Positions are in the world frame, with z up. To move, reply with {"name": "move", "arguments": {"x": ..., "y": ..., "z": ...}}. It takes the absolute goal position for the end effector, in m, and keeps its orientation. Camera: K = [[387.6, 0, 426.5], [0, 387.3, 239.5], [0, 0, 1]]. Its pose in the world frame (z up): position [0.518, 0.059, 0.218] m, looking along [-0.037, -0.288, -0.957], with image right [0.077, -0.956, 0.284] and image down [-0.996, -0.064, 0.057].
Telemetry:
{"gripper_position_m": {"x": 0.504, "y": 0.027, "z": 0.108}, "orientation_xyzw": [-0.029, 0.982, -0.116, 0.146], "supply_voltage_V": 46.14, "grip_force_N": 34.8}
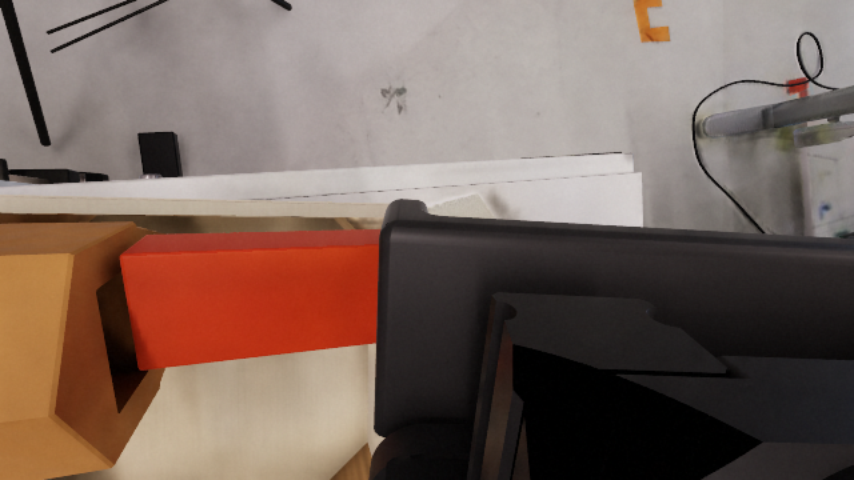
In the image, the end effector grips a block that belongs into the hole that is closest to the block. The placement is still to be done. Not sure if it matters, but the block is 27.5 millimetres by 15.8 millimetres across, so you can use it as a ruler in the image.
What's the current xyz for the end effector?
{"x": 0.504, "y": 0.027, "z": 0.108}
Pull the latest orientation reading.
[-0.029, 0.982, -0.116, 0.146]
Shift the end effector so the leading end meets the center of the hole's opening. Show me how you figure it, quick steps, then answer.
Now at {"x": 0.504, "y": 0.027, "z": 0.108}
Move by {"x": -0.008, "y": 0.003, "z": 0.000}
x: 0.504 - 0.008 = 0.496
y: 0.027 + 0.003 = 0.030
z: 0.108 + 0.000 = 0.108
Answer: {"name": "move", "arguments": {"x": 0.496, "y": 0.030, "z": 0.108}}
